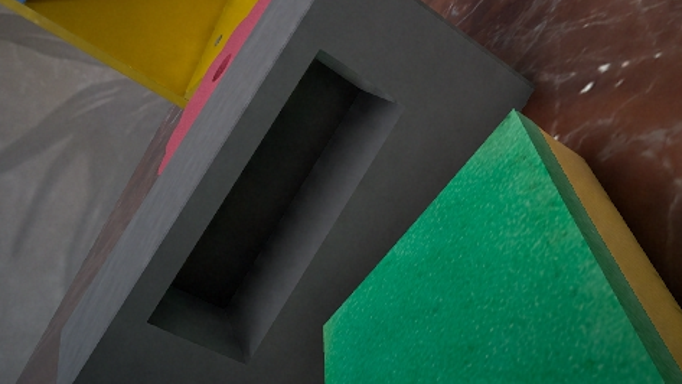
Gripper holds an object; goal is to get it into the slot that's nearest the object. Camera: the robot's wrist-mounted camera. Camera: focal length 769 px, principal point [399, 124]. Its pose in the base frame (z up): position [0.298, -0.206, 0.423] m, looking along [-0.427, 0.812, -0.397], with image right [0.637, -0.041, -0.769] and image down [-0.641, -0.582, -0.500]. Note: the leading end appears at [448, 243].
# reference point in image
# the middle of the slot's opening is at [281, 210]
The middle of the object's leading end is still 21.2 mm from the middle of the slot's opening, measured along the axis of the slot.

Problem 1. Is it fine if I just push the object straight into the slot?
Not yet. Tilt the object's rear end 13° right and 17° up in the image, pivoting on its leading end. Move the object 33.3 mm left and 5.7 mm up in the image. Then push it straight in.
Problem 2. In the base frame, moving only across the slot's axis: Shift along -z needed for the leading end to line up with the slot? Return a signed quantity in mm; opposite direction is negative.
-30.7
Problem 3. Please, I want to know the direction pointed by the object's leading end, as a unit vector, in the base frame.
[-0.16, 0.99, -0.02]
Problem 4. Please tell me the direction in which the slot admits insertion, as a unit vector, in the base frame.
[-0.52, 0.86, 0.00]
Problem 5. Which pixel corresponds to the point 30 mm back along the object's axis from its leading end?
[477, 337]
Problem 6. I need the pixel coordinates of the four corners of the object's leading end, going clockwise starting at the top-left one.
[512, 107], [584, 156], [394, 359], [323, 325]
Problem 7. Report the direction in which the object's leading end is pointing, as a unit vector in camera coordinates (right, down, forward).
[-0.12, -0.46, 0.88]
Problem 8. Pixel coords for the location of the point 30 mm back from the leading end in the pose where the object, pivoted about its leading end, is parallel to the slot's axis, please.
[515, 292]
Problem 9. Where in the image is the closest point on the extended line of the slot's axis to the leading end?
[304, 237]
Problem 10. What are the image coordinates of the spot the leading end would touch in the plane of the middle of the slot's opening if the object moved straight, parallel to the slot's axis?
[413, 217]
